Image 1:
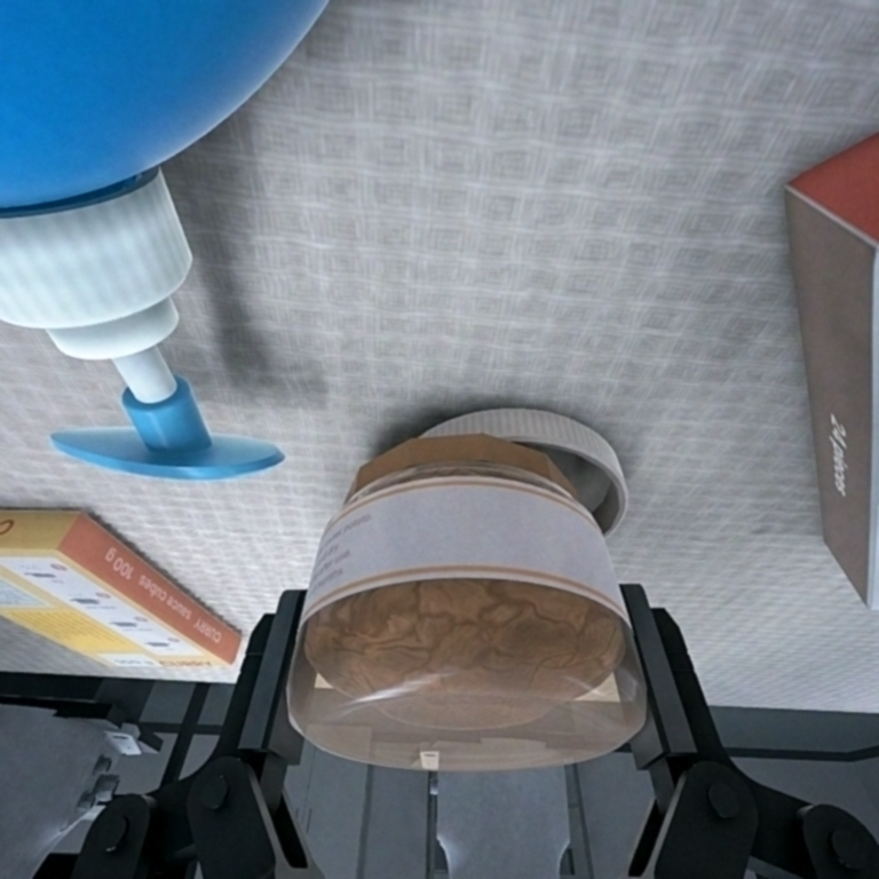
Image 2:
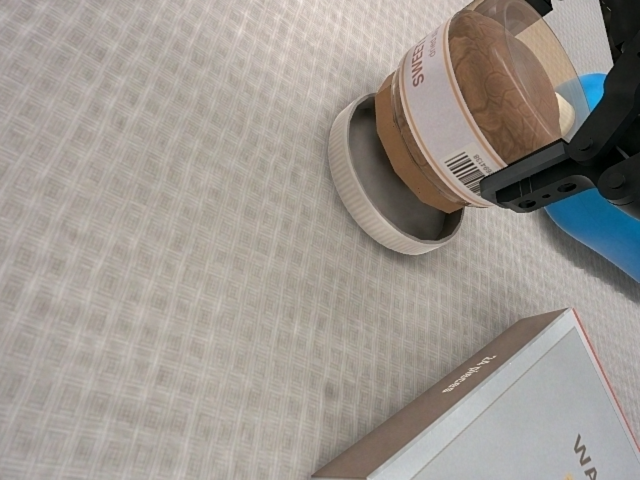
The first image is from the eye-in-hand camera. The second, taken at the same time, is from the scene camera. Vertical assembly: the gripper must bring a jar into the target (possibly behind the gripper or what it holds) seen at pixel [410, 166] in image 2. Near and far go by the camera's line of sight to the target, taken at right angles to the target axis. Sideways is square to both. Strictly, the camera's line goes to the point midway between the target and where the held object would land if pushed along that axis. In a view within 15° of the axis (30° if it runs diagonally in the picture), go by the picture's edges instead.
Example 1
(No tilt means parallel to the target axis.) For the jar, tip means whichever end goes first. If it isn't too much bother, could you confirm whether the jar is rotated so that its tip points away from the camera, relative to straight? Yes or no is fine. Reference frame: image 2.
No

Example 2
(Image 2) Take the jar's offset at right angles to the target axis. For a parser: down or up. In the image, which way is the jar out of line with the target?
up

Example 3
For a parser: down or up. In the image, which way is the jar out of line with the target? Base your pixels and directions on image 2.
up

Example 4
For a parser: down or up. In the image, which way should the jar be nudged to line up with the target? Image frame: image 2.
down

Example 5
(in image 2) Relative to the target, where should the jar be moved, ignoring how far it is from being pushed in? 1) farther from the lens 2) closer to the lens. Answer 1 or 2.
2

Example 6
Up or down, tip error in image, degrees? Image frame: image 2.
Up 2°
